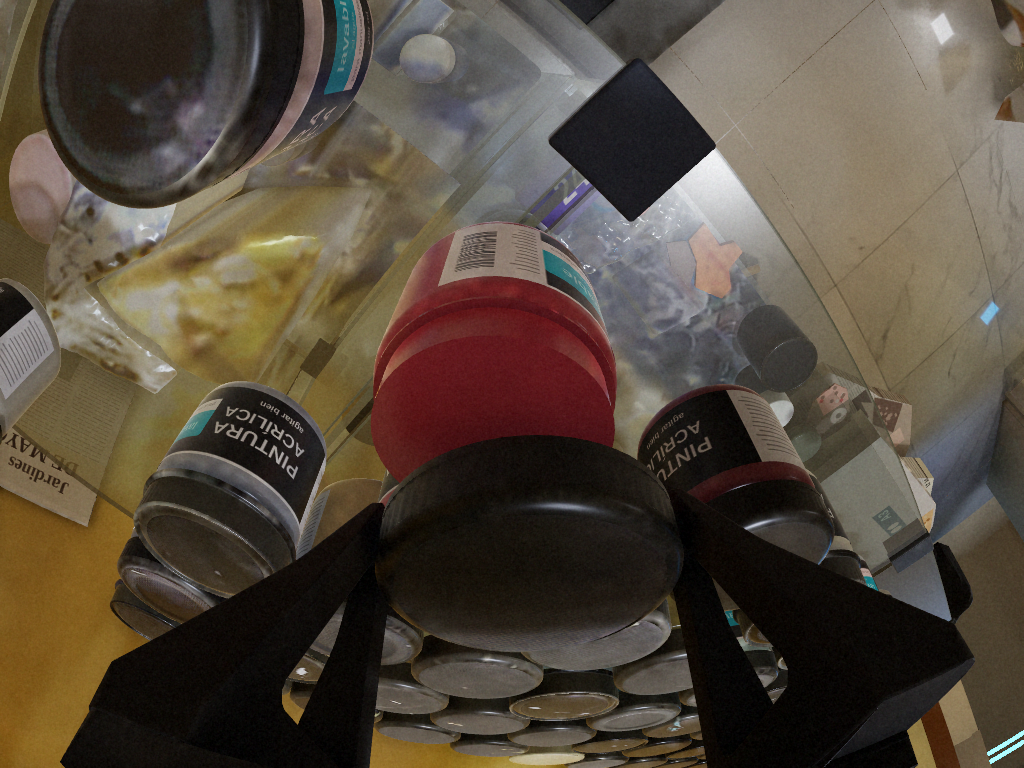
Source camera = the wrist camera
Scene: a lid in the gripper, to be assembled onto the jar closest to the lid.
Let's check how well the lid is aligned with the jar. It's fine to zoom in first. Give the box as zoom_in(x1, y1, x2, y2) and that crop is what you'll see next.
zoom_in(300, 110, 850, 660)
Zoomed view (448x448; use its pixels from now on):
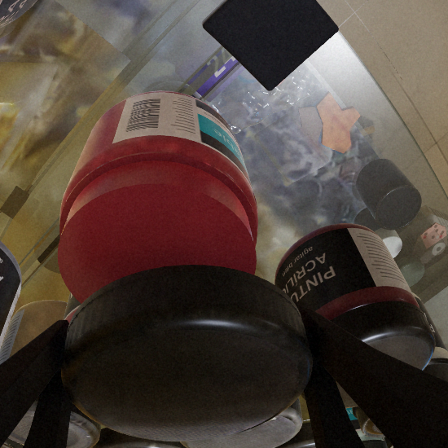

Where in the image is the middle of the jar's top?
[156, 270]

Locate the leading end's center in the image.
[186, 352]

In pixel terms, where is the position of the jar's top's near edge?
[154, 182]

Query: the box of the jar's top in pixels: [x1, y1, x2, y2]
[57, 183, 257, 331]

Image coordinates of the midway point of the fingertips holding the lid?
[185, 332]

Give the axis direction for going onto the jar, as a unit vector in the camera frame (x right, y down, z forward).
[0.00, -0.60, 0.80]

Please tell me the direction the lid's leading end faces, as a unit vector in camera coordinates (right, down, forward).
[-0.02, -0.59, 0.81]

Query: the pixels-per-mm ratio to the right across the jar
3.3

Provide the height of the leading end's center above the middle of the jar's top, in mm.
21.0 mm

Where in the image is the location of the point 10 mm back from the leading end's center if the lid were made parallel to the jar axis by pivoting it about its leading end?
[186, 381]

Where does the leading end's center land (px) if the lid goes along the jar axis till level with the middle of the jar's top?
[184, 300]

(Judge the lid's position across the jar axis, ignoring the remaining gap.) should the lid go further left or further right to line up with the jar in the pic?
further left

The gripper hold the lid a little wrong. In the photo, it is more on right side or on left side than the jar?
Right side

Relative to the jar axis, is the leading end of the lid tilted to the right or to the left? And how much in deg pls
Left, 1.4°

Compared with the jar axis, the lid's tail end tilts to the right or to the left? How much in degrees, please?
Right, 1.4°

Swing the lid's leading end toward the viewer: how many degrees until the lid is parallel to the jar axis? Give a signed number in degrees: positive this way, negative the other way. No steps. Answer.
+0.7

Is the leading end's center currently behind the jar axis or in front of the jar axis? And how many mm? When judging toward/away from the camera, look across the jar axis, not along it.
Behind, 13.3 mm
